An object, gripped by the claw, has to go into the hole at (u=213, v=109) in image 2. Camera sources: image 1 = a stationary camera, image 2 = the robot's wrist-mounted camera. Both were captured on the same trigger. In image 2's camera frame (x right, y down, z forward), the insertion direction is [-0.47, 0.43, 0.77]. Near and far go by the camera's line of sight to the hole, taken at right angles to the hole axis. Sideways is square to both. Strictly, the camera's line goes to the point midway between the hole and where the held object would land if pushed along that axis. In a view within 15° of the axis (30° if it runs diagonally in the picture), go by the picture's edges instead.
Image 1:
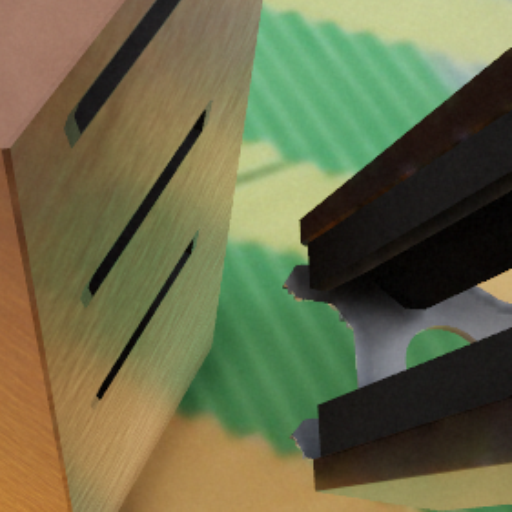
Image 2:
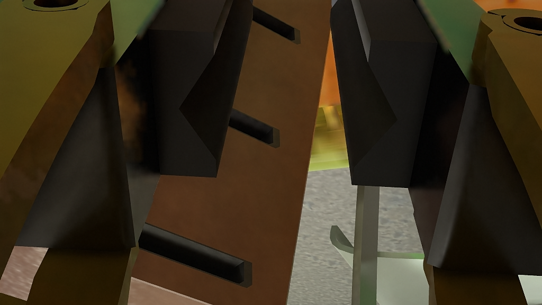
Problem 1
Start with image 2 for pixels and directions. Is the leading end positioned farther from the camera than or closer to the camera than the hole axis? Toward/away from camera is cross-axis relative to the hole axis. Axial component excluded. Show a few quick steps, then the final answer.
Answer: Image 2: leading end at [291, 11], hole at [213, 109]
Image 1: leading end at [286, 357], hole at [150, 200]
Let g be the gap along the axis, d the offset away from image 2's camera, and s the offset to the right in image 2
s ≈ 0.3 mm
In image 2 it looks 30.7 mm out along the axis: 0.63 g + 0.78 d = 30.7
In image 1 it looks 29.3 mm out along the axis: 0.97 g + 0.17 d - 0.19 s = 29.3
Solving: g = 27.2 mm, d = 17.4 mm
=> farther

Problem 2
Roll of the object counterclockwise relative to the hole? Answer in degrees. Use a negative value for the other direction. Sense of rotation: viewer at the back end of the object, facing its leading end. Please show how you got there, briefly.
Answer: Across its leading end, its midline runs from [234, 8] to [349, 13]
Matched to the hole, that would run from [234, 5] to [349, 17]
So it's rolled about 5° counterclockwise
=> 5

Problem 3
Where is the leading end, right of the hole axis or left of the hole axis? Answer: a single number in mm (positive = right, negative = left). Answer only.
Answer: 0.3

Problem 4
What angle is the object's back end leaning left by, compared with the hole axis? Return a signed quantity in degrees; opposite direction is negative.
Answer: 29
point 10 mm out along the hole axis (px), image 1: [209, 227]
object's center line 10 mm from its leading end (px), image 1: [351, 362]
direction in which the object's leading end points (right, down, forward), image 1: [-1.00, -0.07, 0.02]
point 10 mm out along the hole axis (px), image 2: [228, 89]
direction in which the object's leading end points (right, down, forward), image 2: [-0.01, 0.64, 0.76]
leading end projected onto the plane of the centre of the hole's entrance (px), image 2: [243, 71]
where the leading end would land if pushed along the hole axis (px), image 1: [133, 279]
